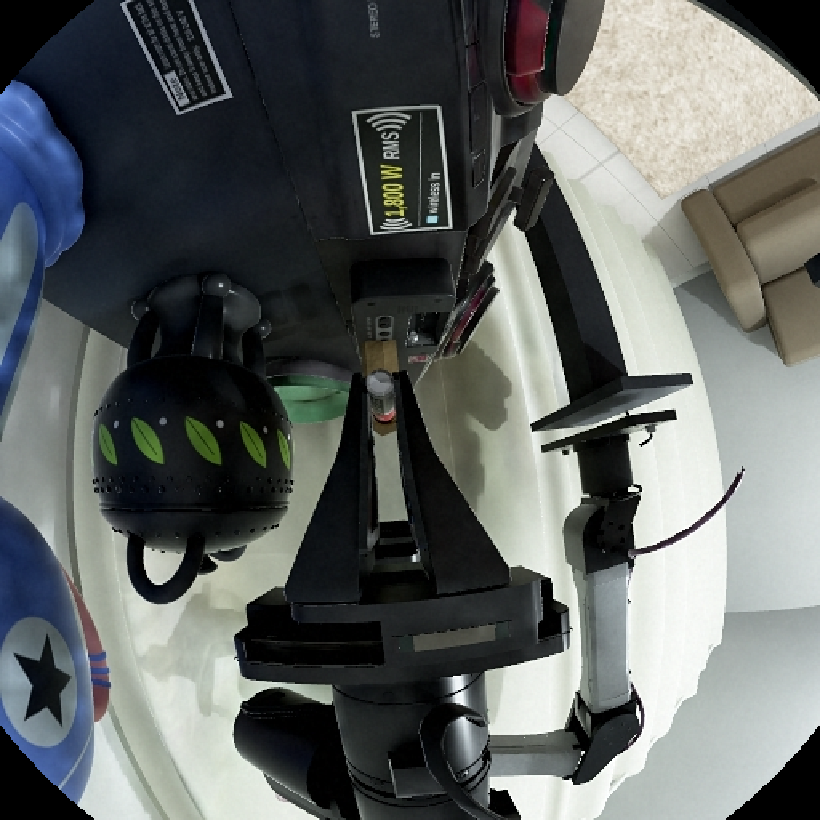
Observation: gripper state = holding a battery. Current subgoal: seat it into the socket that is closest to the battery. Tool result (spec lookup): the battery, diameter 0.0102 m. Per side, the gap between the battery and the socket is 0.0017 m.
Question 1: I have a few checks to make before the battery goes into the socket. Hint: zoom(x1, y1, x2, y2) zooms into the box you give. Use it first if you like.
zoom(320, 360, 490, 530)
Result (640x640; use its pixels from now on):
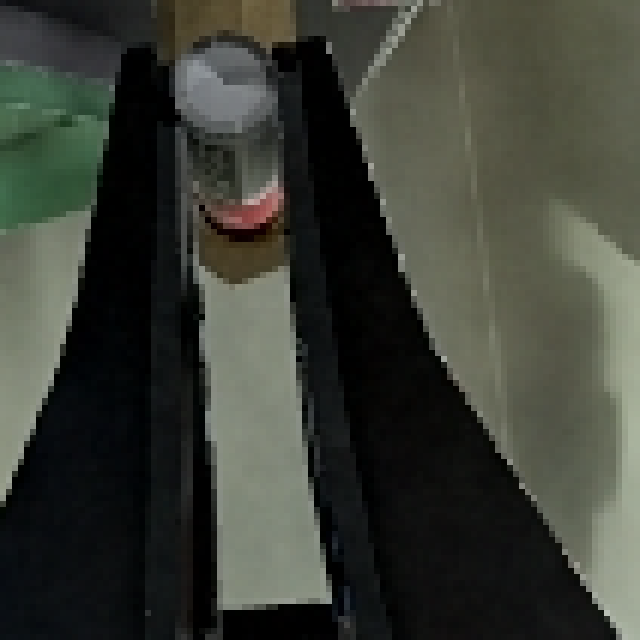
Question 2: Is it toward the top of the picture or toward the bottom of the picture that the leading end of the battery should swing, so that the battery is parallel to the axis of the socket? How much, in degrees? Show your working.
Leading end at [241, 192]
30 mm back along its center line: [231, 125]
If it were straight, that would be at [244, 192]
The difference has a component of 66.5 px toward the top of the picture
At about 9.64 px/mm, that's 66.5 / 9.64 = 6.9 mm
Its tail end leans asin(6.9 / 30) = 13° that way, so its leading end points toward the bottom of the picture
Answer: Up, 13°
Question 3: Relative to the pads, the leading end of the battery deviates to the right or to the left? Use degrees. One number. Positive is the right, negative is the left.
0
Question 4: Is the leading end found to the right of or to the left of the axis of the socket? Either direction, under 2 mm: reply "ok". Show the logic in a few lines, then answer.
Leading end at [241, 192], socket at [245, 194]
Gap along the axis ≈ 0.8 mm
Pushed straight in, it lands at [241, 192]
Its miss has a component of 4.5 px to the left
Scale that way ≈ 7.91 px/mm
Offset = 4.5 / 7.91 = 0.6 mm
Answer: ok
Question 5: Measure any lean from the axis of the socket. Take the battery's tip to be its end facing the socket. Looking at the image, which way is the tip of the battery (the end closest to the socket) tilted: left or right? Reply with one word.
right
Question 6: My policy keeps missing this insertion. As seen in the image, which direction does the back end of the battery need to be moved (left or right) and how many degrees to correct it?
Right, 3 degrees
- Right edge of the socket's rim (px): [299, 194]
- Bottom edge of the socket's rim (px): [245, 249]
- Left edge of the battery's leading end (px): [201, 192]
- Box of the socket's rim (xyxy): [191, 140, 299, 248]
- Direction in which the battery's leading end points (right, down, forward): [-0.04, 0.24, 0.97]
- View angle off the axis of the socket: 1°
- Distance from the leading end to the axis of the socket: 0.6 mm
